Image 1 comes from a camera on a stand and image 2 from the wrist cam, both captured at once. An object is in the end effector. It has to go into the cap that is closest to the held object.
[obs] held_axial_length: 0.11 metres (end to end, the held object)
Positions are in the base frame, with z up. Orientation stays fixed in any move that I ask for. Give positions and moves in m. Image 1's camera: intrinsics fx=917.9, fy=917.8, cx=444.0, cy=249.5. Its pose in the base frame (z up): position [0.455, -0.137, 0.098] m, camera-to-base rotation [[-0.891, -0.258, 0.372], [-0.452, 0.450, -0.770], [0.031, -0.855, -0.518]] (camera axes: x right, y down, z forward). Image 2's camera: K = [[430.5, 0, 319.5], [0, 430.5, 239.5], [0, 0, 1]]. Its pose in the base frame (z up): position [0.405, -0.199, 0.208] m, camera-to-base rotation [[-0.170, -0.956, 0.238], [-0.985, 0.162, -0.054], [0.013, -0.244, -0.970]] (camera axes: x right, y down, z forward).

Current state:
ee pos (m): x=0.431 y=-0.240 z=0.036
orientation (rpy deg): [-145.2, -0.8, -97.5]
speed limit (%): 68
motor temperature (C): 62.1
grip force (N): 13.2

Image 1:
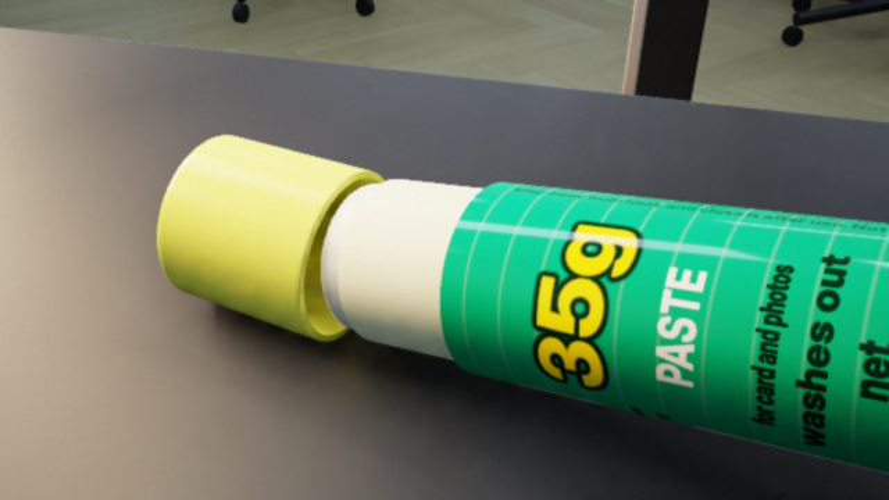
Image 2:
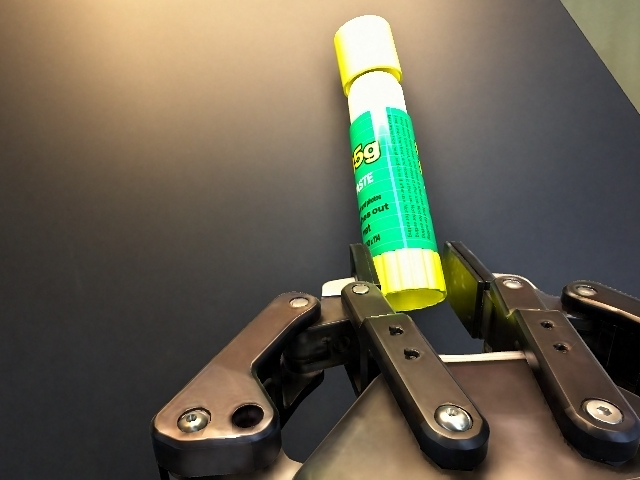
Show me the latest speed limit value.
68%
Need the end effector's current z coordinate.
0.036 m
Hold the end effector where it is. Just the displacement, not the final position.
x=0.000 y=0.000 z=0.000
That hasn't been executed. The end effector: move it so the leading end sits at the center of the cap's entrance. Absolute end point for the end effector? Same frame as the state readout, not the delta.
x=0.435 y=-0.240 z=0.035
